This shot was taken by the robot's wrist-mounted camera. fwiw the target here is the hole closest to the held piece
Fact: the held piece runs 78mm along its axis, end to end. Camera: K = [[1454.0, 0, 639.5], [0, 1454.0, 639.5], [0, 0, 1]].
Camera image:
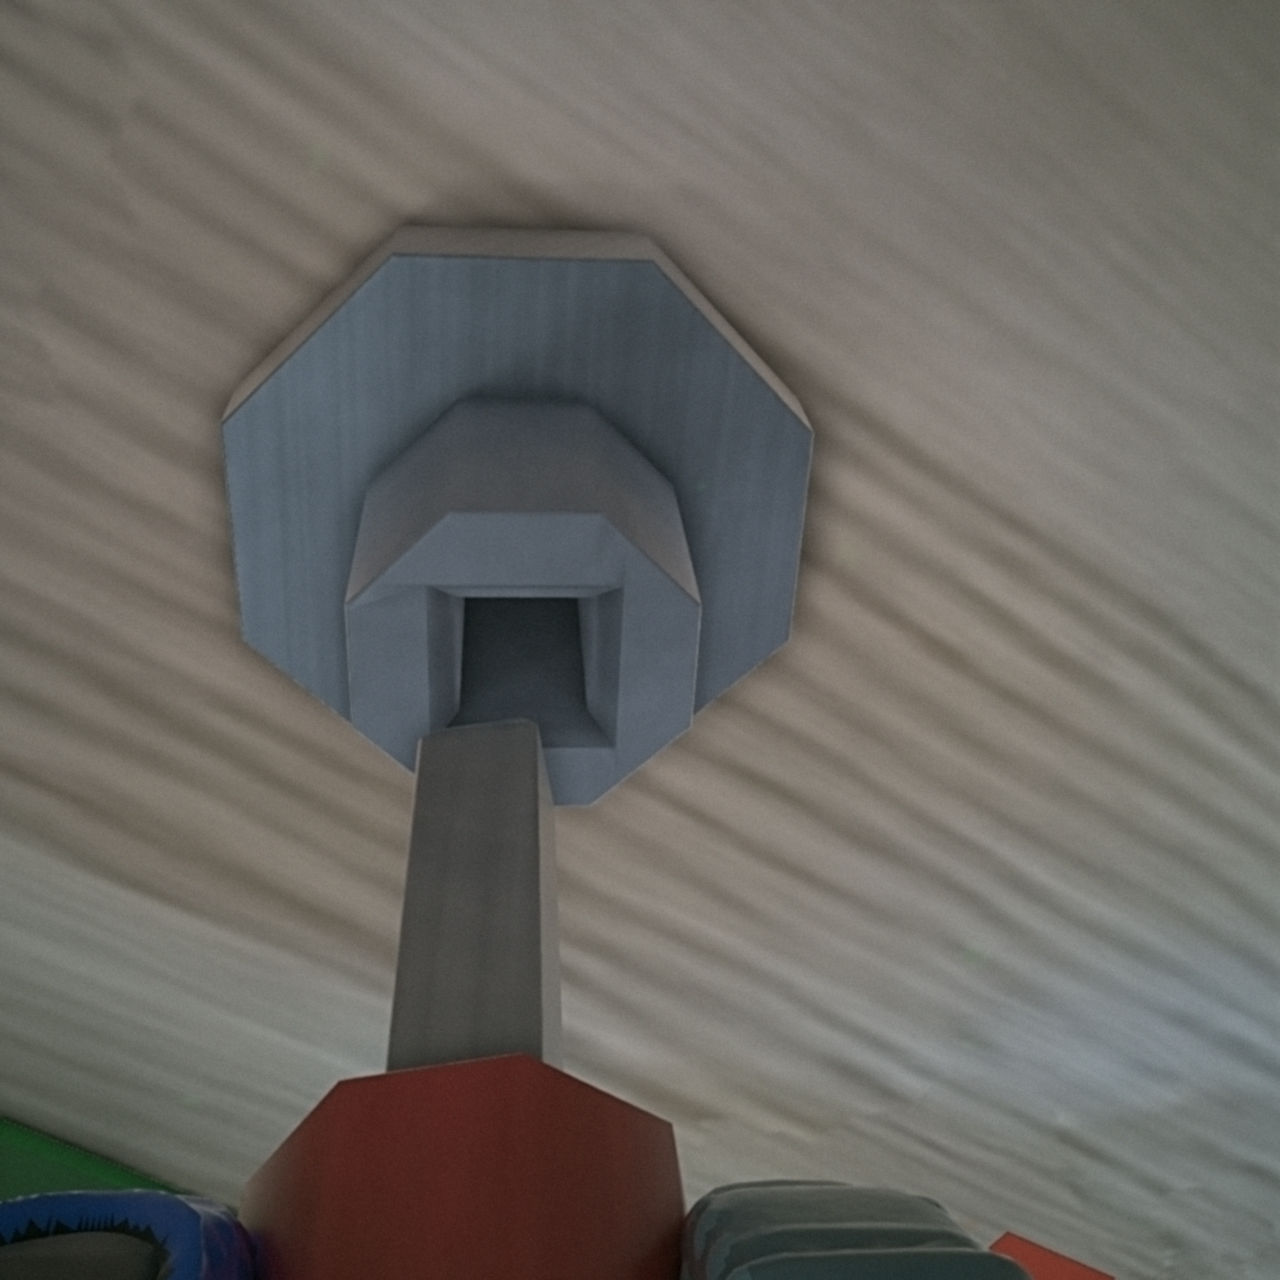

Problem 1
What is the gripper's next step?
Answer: Turn the held piece 10° clockwise, as seen from its back end. Shift the held piece 2.4 mm right and 2.6 mm toward the camera. Then push it straight in.
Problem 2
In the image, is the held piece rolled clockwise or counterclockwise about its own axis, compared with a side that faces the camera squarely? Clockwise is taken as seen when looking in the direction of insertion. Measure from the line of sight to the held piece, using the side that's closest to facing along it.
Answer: Counterclockwise
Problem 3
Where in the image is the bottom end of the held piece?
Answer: (488, 758)
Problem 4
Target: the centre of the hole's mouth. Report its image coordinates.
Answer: (524, 669)
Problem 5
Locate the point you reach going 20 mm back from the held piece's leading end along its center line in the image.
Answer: (481, 975)
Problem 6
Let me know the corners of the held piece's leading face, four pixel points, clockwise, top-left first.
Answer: (423, 722), (533, 705), (551, 793), (445, 808)
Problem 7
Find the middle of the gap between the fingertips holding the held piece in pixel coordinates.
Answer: (468, 1262)
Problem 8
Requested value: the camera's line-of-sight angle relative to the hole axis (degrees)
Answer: 32
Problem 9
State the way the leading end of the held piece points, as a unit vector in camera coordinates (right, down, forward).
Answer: [-0.07, -0.52, 0.85]
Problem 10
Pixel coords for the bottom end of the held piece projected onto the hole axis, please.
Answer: (525, 724)
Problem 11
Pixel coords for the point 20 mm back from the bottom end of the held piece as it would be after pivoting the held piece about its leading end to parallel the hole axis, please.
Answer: (485, 971)
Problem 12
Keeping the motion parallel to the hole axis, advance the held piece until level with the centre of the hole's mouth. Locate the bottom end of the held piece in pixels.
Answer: (489, 701)
